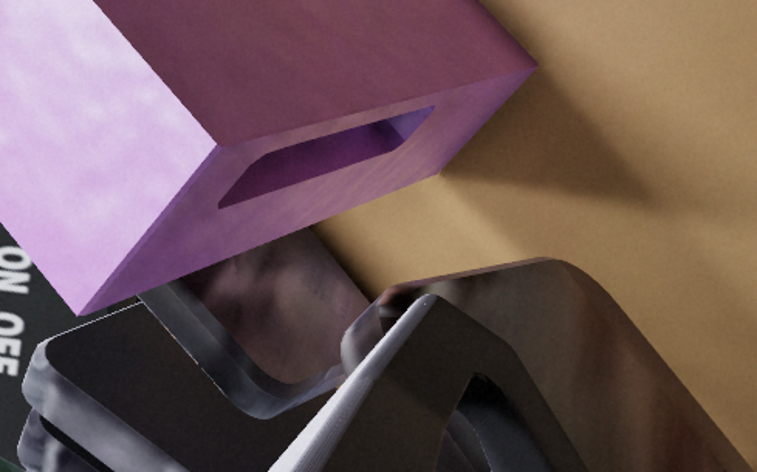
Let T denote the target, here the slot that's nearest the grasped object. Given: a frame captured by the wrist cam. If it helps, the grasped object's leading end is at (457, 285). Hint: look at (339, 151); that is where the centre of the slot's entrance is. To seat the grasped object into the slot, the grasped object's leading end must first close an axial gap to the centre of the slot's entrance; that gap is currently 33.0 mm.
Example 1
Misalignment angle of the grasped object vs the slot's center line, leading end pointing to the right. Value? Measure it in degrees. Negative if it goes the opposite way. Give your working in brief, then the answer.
Leading end at (457, 285)
20 mm back along its center line: (541, 397)
If it were straight, that would be at (550, 390)
The difference has a component of 11.2 px to the left
At about 7.15 px/mm, that's 11.2 / 7.15 = 1.6 mm
Its tail end leans asin(1.6 / 20) = 5° that way, so its leading end points to the right
Final answer: 5
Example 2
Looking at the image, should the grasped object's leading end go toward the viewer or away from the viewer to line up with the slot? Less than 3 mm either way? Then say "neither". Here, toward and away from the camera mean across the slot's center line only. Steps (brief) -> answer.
Leading end at (457, 285), slot at (339, 151)
Gap along the axis ≈ 33.0 mm
Pushed straight in, it lands at (310, 119)
Its miss has a component of 42.7 px toward the viewer
Scale that way ≈ 1.62 px/mm
Offset = 42.7 / 1.62 = 26.4 mm
Final answer: Away
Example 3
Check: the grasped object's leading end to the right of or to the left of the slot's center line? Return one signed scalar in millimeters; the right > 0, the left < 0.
-0.1
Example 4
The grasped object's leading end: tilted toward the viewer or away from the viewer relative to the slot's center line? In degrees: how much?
9° away
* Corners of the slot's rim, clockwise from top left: (259, 153), (440, 103), (398, 149), (209, 212)
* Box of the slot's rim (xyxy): [209, 103, 440, 212]
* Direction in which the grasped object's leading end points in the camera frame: [-0.58, -0.74, 0.32]
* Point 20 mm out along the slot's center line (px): (416, 238)
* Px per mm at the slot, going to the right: 5.9
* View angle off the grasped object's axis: 76°
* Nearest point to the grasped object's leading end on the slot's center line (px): (467, 296)
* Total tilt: 10°
